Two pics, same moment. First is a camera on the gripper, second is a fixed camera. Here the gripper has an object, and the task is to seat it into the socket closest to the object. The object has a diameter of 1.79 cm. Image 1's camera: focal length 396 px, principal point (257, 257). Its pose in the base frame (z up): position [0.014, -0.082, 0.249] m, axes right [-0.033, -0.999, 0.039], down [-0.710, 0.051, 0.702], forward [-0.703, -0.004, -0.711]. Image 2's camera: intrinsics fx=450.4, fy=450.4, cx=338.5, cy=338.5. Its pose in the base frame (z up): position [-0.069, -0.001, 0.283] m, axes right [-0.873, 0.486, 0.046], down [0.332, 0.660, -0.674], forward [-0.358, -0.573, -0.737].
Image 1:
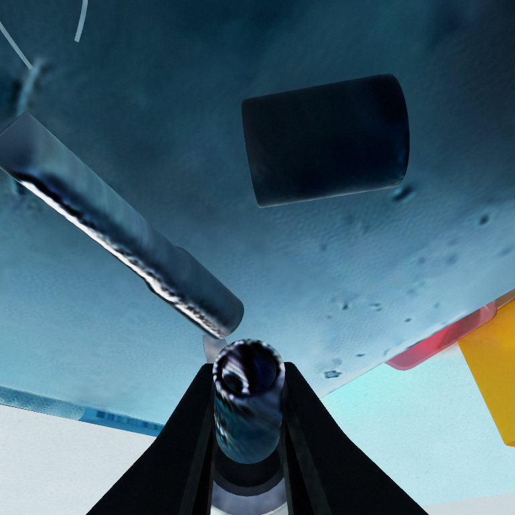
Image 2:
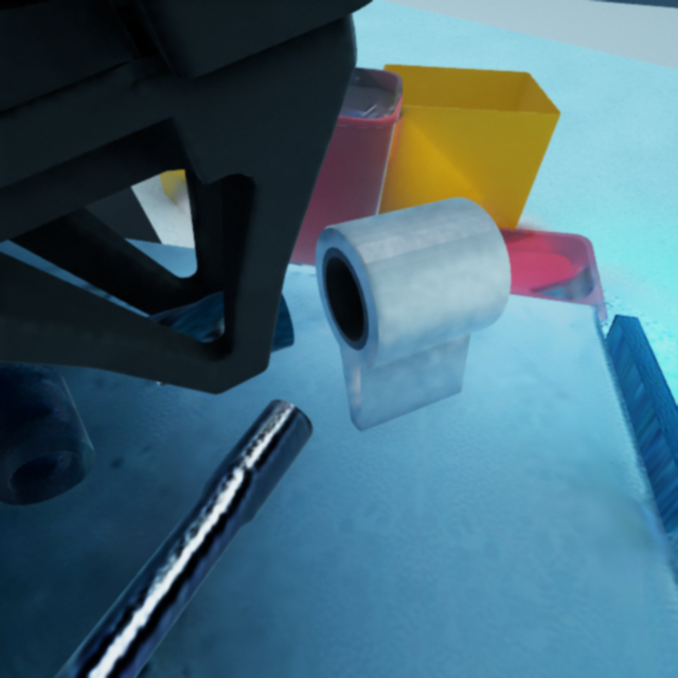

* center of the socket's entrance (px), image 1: (247, 445)
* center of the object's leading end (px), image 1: (248, 430)
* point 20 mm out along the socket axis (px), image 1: (249, 419)
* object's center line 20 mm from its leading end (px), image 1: (248, 395)
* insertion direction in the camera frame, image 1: [-0.04, 0.71, 0.70]
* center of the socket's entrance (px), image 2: (343, 299)
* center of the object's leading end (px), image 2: (281, 311)
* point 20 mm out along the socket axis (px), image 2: (272, 320)
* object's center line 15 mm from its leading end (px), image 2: (223, 330)
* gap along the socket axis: 17.7 mm
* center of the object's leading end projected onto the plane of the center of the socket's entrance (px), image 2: (344, 294)
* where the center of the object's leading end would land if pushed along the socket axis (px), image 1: (247, 453)

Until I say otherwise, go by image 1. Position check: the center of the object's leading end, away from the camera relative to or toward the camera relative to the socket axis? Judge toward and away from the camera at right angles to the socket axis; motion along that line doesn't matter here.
toward

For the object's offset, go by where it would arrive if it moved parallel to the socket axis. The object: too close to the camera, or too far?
Too close

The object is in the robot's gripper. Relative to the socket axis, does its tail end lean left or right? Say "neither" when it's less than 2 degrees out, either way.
neither

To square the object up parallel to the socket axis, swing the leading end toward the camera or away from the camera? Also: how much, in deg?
2 degrees away

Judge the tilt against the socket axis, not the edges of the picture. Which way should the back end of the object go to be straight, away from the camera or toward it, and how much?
Toward the camera, 2 degrees.
